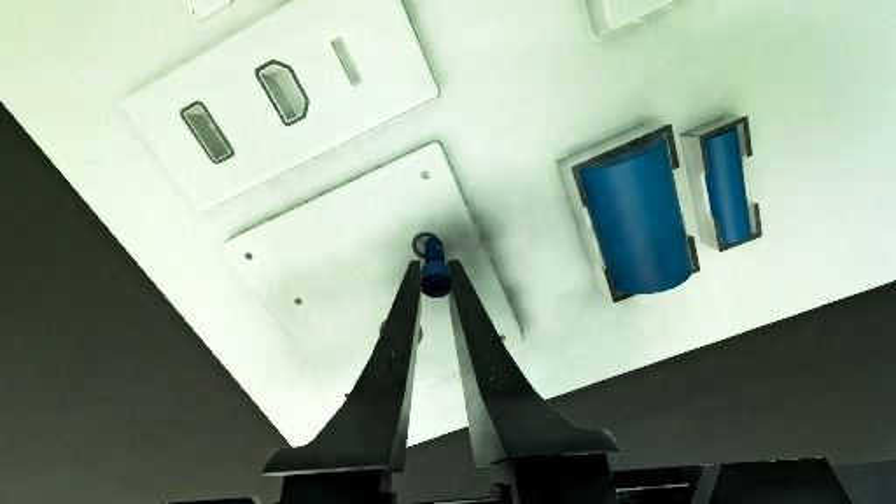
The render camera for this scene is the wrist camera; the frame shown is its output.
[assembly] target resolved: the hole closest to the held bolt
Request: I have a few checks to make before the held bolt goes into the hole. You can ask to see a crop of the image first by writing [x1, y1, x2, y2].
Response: [340, 160, 520, 340]
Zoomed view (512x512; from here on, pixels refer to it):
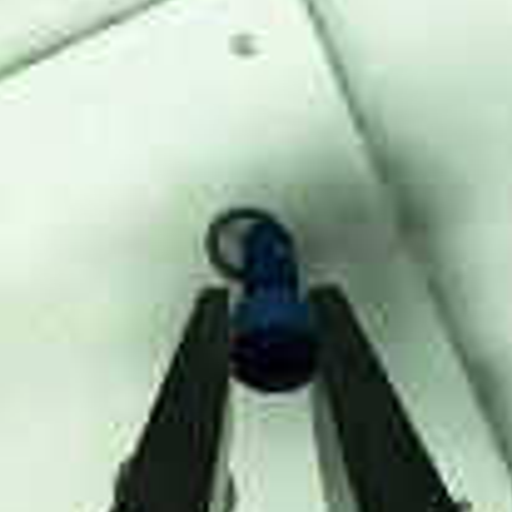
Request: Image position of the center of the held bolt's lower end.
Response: [266, 242]
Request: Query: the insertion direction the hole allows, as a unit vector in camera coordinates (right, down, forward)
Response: [-0.01, -0.36, 0.93]
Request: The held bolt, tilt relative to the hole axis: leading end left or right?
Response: Left
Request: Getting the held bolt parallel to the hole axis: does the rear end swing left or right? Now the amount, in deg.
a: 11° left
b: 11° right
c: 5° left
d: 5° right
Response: c
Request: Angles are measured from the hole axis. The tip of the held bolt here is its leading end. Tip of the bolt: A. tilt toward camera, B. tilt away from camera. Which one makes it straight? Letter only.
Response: B
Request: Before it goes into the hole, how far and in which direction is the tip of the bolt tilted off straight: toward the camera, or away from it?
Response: 13° toward the camera
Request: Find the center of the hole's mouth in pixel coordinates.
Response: [246, 245]
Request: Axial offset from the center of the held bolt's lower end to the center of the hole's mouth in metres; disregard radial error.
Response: 0.002 m
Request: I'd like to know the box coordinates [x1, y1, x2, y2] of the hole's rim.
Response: [218, 219, 272, 270]
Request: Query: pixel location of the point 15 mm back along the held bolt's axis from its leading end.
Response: [270, 298]
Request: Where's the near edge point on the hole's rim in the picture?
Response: [249, 219]
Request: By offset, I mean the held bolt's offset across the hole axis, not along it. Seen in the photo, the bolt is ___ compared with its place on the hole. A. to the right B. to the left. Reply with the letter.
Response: A
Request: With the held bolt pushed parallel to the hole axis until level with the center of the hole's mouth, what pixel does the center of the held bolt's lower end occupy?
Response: [267, 237]
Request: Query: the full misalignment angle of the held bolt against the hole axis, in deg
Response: 14°
